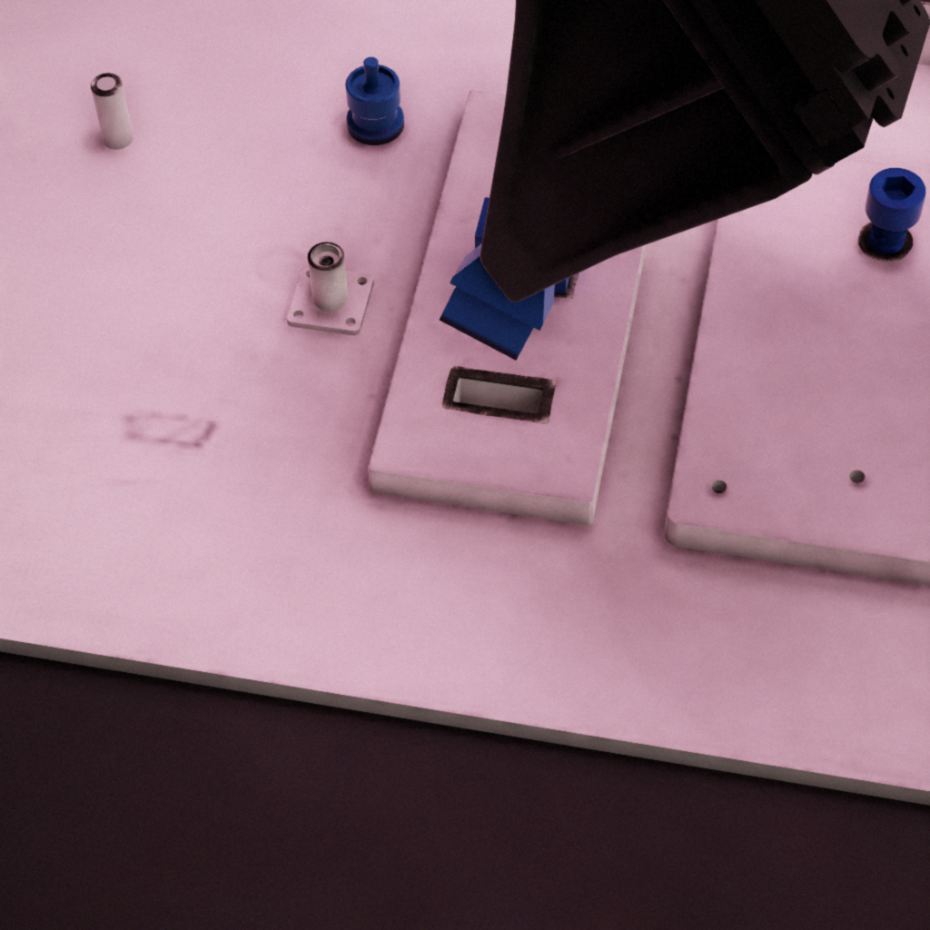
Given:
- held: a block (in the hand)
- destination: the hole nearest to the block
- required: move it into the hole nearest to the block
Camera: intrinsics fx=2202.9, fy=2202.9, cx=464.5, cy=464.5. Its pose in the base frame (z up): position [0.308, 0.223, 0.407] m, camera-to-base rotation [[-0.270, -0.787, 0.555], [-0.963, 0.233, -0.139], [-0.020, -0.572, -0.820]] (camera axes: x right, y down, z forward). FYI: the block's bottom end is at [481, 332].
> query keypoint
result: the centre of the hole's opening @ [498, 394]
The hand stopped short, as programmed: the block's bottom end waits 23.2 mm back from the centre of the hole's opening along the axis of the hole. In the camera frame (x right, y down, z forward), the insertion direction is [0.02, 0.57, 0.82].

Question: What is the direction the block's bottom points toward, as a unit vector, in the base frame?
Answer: [-0.11, 0.44, -0.89]

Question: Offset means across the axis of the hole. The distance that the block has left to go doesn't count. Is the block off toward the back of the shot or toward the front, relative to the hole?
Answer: Toward the front

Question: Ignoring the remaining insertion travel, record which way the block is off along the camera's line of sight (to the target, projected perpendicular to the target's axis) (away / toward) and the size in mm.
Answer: Toward, 0.8 mm

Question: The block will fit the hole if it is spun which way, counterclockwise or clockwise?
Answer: counterclockwise

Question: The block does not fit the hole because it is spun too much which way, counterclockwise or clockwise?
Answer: clockwise

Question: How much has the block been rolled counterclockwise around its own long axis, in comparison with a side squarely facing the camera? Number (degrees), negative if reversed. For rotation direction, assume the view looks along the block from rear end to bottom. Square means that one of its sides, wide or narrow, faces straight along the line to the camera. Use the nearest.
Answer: -1

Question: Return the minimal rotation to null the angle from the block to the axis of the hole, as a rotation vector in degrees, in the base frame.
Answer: [-26, -7, 0]

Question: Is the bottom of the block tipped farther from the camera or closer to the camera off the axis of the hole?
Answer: Closer

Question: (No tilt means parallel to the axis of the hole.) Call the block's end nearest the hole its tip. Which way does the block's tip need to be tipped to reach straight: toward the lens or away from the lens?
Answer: Away from the lens, by 14°.

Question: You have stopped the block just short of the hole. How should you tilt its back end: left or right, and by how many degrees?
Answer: Left, 23°

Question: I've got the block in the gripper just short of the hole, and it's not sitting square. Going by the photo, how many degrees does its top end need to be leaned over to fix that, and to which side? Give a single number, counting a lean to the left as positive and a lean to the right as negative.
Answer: 23°

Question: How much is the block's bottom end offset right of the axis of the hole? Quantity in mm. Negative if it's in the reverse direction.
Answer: -3.3

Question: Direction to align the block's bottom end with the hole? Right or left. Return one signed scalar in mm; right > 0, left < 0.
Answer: 3.3
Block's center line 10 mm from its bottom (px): [499, 297]
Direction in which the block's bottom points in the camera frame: [-0.38, 0.70, 0.60]
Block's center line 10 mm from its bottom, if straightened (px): [481, 303]
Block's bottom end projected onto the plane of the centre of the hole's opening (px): [483, 397]
